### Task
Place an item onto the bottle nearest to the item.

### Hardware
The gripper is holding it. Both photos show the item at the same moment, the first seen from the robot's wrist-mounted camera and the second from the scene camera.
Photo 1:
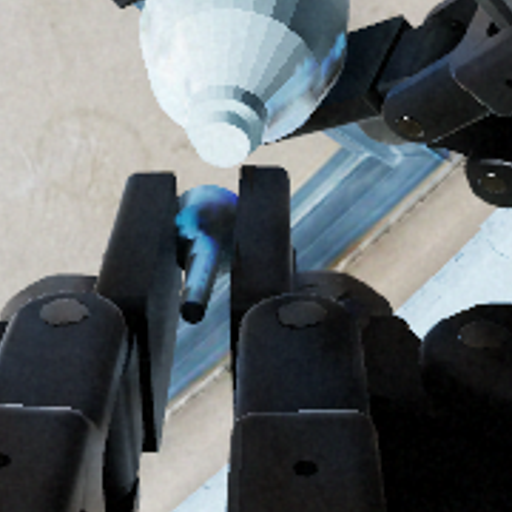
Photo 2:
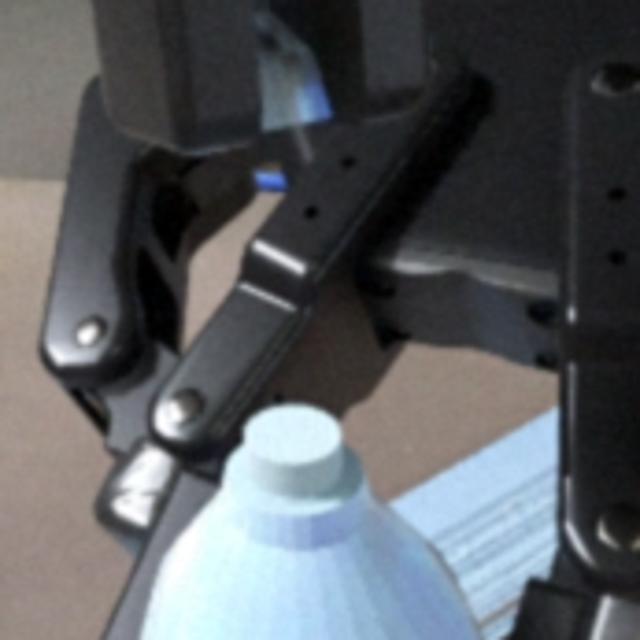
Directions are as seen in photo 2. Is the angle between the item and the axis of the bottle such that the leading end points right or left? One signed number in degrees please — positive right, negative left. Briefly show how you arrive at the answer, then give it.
Leading end at (260, 131)
10 mm back along its center line: (239, 16)
If it were straight, that would be at (253, 17)
The difference has a component of 15.2 px left
At about 12.06 px/mm, that's 15.2 / 12.06 = 1.3 mm
Its rear end leans asin(1.3 / 10) = 7° that way, so its leading end points right
Answer: +7
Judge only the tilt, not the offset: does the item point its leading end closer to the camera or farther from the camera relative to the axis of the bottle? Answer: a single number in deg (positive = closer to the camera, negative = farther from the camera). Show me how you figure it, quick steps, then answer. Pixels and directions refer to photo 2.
If it were straight, the item would be seen about 69° from end-on
It's seen about 90° from end-on
Its rear end leans 90 - 69 = 21° farther from the camera, so its leading end points closer to the camera
Answer: +21
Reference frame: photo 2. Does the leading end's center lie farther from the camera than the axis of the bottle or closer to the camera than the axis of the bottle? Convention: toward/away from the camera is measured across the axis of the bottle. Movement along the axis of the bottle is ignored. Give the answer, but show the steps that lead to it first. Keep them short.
Photo 2: leading end at (260, 131), bottle at (291, 433)
Photo 1: leading end at (209, 228), bottle at (222, 145)
Let g be the gap along the axis, d the offset away from photo 2's camera, and s the offset to the right in photo 2
s ≈ -1.3 mm
In photo 2 it looks 25.7 mm out along the axis: 0.8 g + 0.6 d = 25.7
In photo 1 it looks 12.1 mm out along the axis: 0.59 g - 0.78 d + 0.2 s = 12.1
Solving: g = 28.1 mm, d = 5.4 mm
Answer: Farther
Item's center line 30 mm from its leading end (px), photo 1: (189, 304)
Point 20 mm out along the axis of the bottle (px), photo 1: (210, 221)
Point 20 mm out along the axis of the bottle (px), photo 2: (282, 243)
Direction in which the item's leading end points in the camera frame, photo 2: [0.20, 0.98, 0.09]
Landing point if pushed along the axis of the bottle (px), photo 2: (276, 400)
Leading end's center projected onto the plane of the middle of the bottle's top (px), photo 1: (226, 118)
